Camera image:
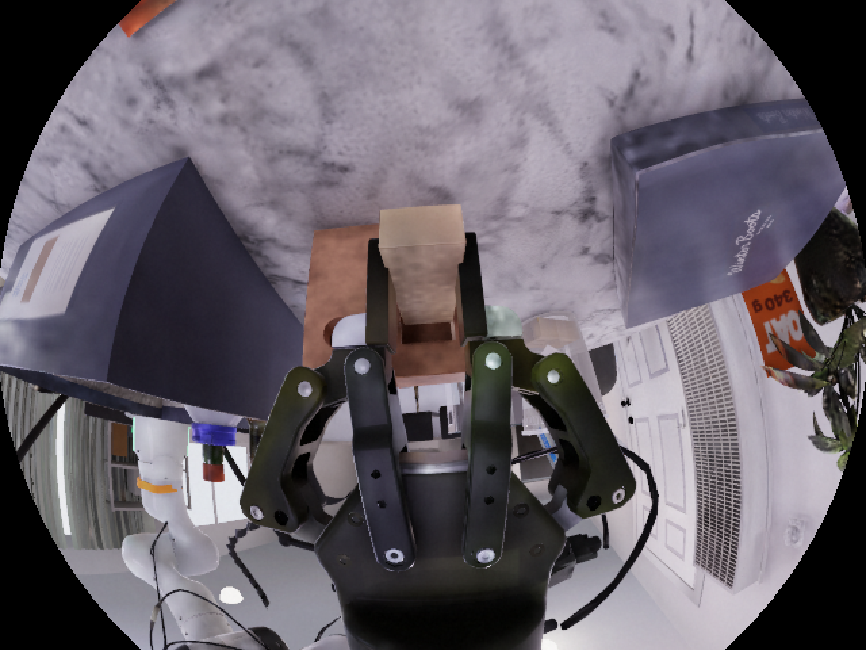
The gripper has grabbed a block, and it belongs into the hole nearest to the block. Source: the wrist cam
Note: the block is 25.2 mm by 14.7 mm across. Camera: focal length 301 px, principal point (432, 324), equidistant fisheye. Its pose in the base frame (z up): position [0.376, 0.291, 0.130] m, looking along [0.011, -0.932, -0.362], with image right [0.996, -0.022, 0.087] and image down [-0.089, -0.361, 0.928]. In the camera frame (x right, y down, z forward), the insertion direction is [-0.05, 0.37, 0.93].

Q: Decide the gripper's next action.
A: Swing the block's rear end 3° right and 5° away from the camera, pivoting on its leading end. Move the block 7 mm toward the camera. Then guide it straight in.
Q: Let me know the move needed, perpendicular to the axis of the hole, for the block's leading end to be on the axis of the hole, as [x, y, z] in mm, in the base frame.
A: [-0.7, 0.1, 7.4]
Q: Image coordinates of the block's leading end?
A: (427, 310)
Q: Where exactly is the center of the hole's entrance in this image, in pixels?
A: (427, 325)
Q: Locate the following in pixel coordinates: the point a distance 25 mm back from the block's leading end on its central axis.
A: (426, 291)
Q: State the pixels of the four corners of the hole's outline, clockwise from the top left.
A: (399, 312), (451, 308), (456, 339), (401, 344)
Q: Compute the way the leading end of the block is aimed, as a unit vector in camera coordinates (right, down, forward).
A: [0.01, 0.29, 0.96]
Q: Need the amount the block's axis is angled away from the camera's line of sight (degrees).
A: 20°
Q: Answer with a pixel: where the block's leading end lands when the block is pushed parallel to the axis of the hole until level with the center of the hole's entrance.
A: (427, 313)
